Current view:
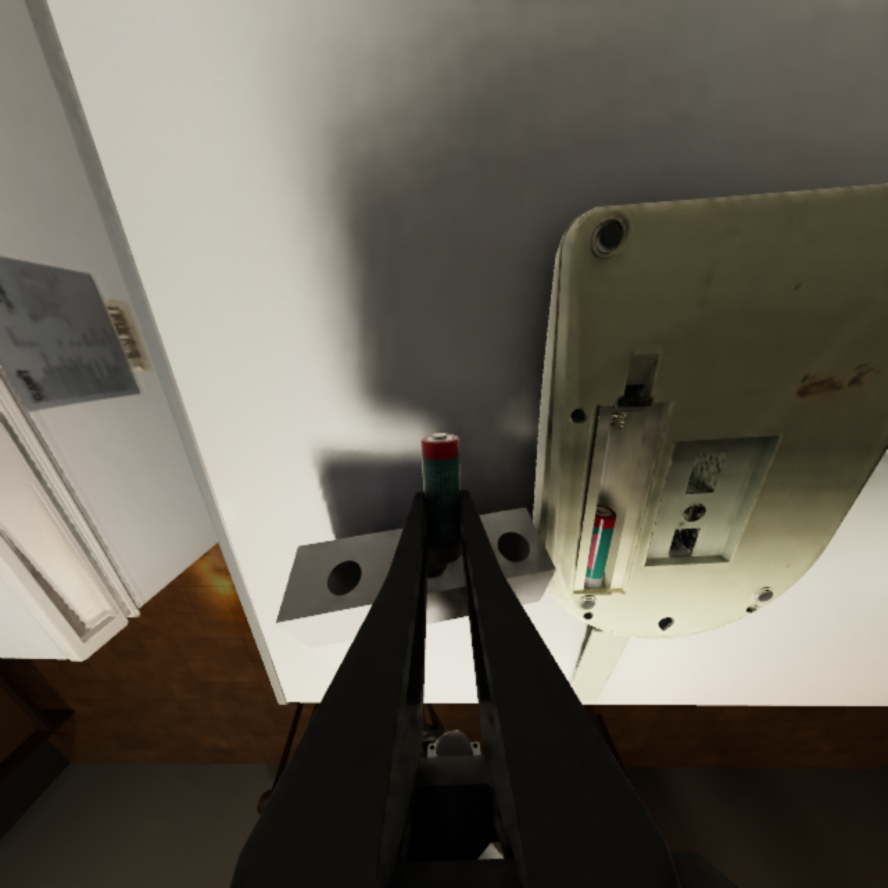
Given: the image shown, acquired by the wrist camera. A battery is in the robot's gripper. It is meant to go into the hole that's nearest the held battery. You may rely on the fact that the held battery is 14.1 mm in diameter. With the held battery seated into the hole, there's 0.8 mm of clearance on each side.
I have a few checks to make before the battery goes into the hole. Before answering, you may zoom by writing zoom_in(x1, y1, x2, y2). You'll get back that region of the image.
zoom_in(280, 390, 540, 650)
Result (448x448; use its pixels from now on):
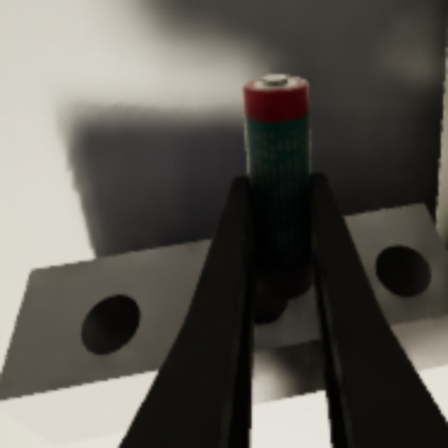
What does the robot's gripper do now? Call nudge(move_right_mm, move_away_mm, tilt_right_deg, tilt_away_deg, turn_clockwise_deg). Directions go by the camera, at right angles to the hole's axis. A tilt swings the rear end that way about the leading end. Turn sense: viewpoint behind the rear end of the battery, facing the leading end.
nudge(-6.7, 7.2, -4, -24, 0)
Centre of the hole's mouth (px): [261, 295]
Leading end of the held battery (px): [285, 280]
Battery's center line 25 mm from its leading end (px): [280, 186]
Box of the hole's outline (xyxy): [233, 269, 289, 324]
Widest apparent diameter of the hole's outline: 57 px
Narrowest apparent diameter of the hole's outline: 54 px
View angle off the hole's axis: 26 degrees
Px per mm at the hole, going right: 3.6
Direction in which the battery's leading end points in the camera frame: [0.04, 0.96, 0.28]
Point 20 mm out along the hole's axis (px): [254, 259]
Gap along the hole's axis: 20.7 mm
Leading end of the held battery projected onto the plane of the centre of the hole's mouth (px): [288, 317]
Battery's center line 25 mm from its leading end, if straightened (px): [279, 220]
